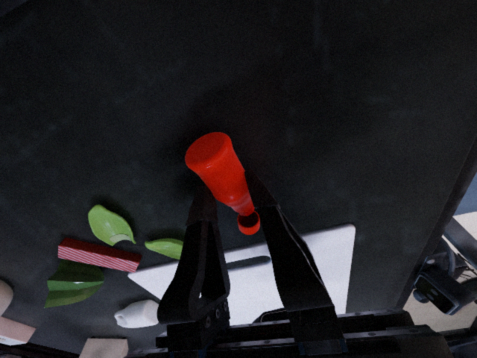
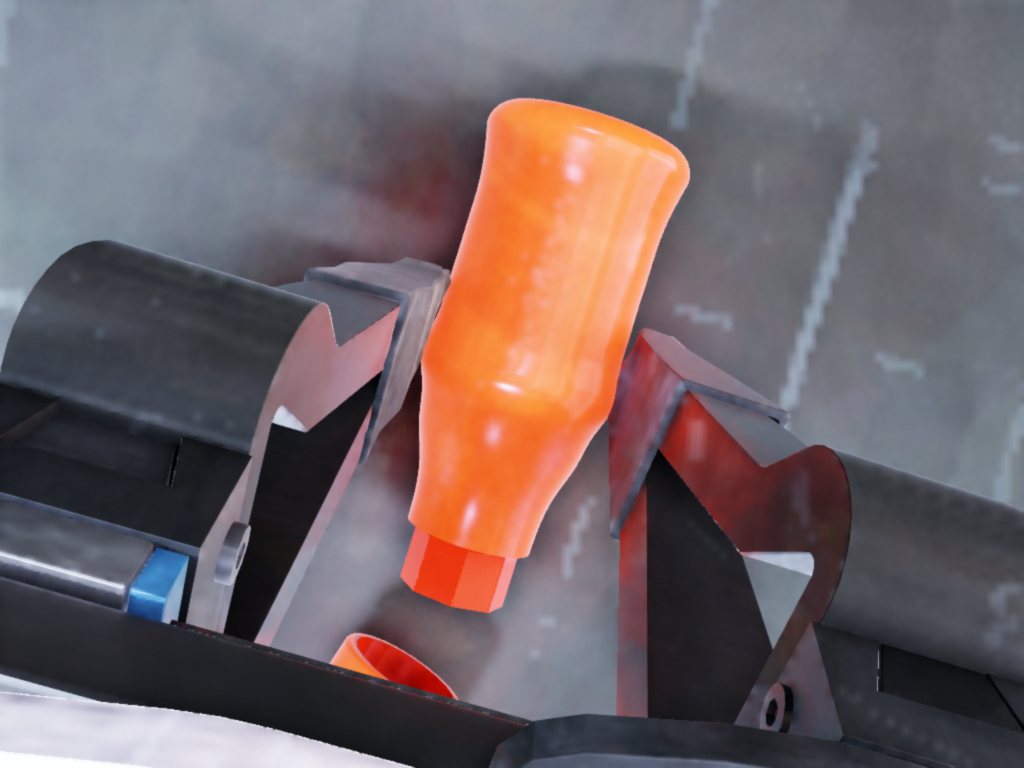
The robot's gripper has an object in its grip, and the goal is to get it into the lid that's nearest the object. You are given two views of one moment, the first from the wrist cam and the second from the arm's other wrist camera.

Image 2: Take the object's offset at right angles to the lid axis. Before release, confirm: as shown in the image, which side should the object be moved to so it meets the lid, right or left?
Right

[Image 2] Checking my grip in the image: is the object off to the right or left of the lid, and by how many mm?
Left, 1 mm

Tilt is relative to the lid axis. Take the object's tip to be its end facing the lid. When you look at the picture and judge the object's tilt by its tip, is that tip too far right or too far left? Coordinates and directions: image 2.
The tip is too far right.

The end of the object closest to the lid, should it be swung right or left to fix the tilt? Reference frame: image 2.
It should be swung left.

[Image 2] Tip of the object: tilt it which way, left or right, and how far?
16° to the left

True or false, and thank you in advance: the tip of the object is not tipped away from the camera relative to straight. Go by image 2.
False

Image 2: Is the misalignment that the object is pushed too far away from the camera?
Yes
